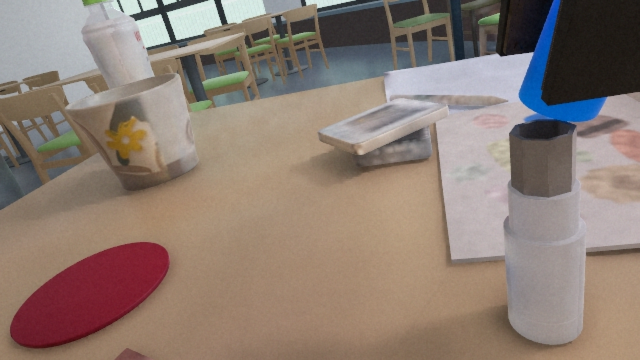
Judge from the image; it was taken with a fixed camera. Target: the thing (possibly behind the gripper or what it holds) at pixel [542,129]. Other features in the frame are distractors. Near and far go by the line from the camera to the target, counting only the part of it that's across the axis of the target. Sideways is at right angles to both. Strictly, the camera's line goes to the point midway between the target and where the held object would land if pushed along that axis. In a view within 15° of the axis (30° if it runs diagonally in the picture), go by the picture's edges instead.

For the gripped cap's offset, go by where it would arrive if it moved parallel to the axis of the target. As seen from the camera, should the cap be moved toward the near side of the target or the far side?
near
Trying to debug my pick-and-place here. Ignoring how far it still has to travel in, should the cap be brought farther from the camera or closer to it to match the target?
Closer
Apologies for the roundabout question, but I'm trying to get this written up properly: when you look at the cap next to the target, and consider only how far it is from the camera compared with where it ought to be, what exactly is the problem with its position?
It's too far from the camera
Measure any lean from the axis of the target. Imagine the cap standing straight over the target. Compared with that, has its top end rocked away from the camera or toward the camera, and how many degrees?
Toward the camera, 7 degrees.
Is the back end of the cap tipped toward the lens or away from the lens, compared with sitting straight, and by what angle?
Toward the lens, 7°
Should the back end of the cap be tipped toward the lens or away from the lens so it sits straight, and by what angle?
Away from the lens, 7°
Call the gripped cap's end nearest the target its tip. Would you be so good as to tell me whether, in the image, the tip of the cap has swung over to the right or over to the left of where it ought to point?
It has swung 20° over to the left.
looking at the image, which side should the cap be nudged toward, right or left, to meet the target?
left
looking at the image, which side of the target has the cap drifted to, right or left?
right
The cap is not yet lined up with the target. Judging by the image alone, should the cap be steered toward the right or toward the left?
Toward the left
